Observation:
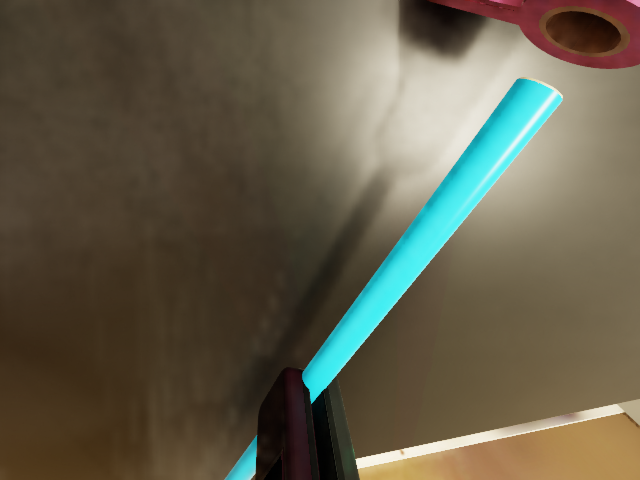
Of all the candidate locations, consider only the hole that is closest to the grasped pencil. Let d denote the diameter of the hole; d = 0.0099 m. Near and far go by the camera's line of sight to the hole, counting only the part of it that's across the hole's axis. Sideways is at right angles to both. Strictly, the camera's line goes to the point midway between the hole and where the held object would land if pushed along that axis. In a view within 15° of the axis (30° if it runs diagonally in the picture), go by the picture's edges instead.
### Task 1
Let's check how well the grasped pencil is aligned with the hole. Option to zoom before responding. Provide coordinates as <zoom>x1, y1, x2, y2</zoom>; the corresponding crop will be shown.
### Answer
<zoom>330, 0, 640, 310</zoom>
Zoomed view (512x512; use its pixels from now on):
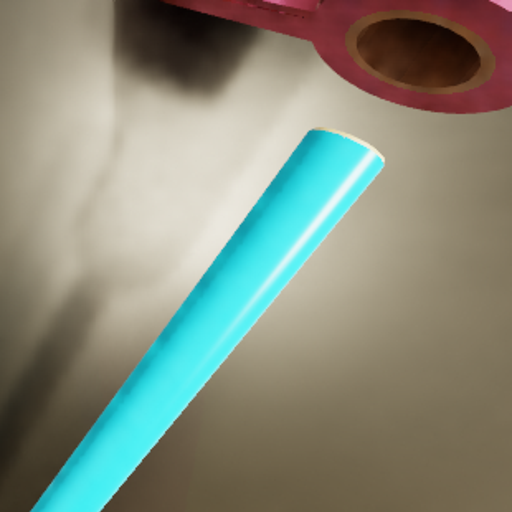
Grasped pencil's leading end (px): (347, 145)
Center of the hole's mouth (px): (414, 55)
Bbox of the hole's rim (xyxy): [356, 18, 480, 87]
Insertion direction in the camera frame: [0.46, -0.81, -0.37]
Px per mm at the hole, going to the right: 12.4
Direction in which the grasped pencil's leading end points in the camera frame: [0.45, -0.78, -0.43]
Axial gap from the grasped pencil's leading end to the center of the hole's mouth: 8.6 mm
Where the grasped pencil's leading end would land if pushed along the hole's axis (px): (422, 44)
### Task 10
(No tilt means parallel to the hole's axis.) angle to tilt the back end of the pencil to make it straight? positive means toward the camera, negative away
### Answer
+4°
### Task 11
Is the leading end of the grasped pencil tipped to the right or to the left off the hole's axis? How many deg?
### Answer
1 deg right
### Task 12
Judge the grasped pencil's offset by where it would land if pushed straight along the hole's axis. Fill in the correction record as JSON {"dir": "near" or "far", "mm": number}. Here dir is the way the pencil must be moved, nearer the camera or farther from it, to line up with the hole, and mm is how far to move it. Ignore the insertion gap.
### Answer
{"dir": "far", "mm": 1.9}
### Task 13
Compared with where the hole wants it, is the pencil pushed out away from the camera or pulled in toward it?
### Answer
Pulled in
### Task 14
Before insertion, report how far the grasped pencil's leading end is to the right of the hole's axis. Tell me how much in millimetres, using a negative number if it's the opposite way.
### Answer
0.0
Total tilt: 4 deg
